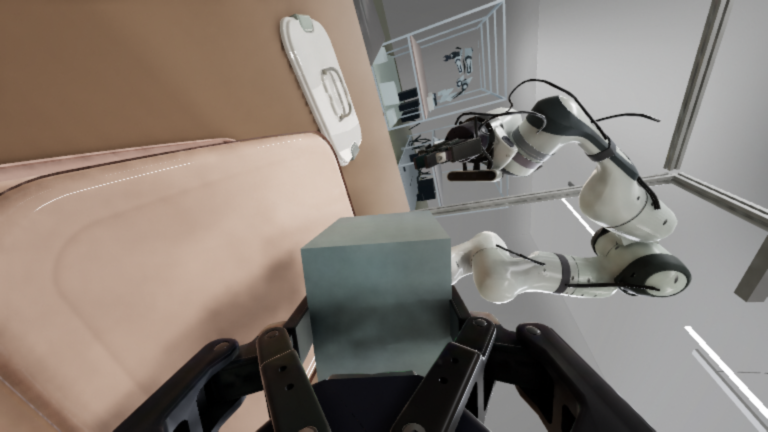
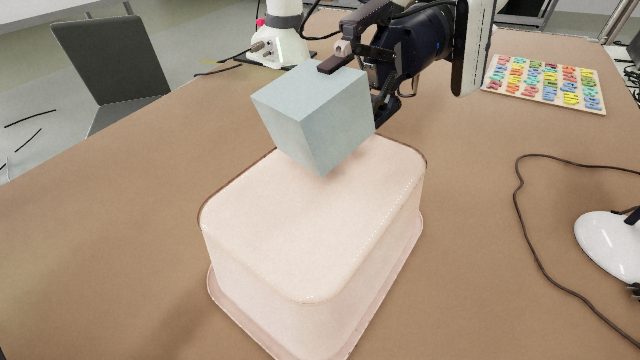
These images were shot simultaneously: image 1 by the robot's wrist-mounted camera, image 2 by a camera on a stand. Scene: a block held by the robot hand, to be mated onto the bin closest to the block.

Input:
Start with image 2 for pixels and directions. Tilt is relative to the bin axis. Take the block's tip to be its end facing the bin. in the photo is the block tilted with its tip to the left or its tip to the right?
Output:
right
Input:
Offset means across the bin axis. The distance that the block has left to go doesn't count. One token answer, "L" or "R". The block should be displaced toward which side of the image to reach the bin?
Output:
L
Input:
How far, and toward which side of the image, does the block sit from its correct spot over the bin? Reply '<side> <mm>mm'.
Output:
right 5mm
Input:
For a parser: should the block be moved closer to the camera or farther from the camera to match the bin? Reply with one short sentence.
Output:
It should be moved closer to the camera.
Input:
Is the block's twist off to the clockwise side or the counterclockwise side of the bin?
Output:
clockwise
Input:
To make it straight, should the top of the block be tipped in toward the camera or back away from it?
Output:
It should be tipped 4 degrees back away from the camera.
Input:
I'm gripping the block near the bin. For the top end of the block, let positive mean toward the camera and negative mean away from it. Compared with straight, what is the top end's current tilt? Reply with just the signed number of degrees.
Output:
4
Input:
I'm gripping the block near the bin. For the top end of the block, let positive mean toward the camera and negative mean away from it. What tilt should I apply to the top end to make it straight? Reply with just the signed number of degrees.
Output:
-4
